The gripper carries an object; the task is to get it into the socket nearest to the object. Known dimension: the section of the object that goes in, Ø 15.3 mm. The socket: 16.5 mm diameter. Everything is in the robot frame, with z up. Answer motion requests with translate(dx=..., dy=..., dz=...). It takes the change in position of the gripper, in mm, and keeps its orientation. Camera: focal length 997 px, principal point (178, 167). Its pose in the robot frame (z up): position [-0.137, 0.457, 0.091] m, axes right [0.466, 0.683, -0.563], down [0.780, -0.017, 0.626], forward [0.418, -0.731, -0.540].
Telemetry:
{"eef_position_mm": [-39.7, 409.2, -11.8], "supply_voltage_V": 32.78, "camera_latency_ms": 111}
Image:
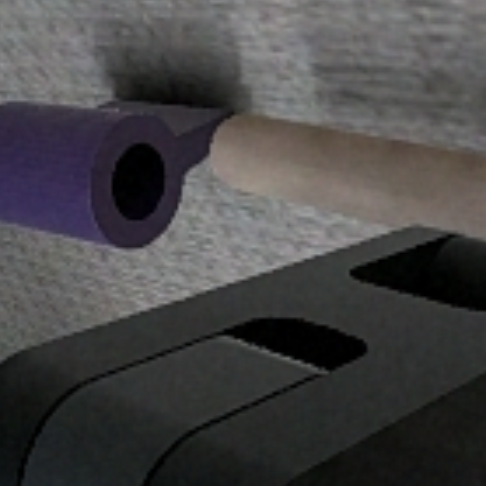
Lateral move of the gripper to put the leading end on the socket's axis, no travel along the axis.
translate(dx=4.9, dy=-0.8, dz=8.3)

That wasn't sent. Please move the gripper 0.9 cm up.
translate(dx=0.0, dy=0.0, dz=9.0)

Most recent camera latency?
111 ms
